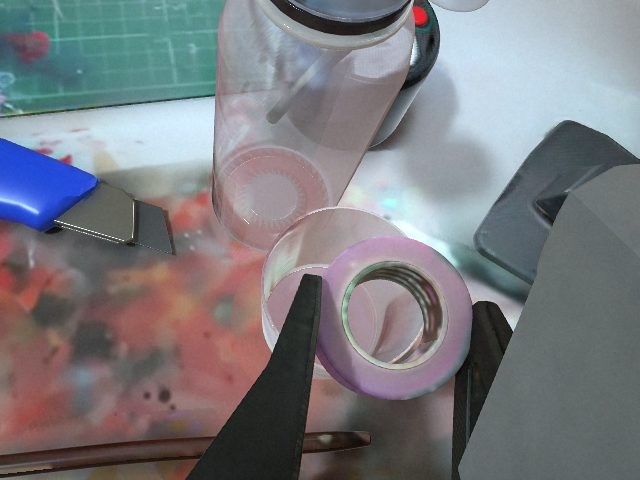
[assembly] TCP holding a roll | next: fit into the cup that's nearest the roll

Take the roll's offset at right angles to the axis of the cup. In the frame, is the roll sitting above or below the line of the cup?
Below
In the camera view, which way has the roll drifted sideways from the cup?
To the right
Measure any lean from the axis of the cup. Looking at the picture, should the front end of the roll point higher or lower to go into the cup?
lower
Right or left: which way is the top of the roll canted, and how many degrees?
Left, 4 degrees
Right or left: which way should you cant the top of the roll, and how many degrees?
Right, 4 degrees
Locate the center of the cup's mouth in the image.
(348, 285)
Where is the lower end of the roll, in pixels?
(381, 322)
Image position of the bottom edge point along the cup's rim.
(349, 372)
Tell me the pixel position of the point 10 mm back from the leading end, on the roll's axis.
(389, 317)
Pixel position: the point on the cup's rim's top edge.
(346, 208)
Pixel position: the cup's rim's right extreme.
(428, 288)
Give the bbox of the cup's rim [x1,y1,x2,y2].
[263, 208, 428, 370]
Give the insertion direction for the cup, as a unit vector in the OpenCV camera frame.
[-0.17, 0.35, 0.92]
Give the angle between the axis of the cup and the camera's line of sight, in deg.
20°
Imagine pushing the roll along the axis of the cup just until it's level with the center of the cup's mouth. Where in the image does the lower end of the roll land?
(372, 328)
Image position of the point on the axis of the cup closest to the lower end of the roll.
(355, 275)
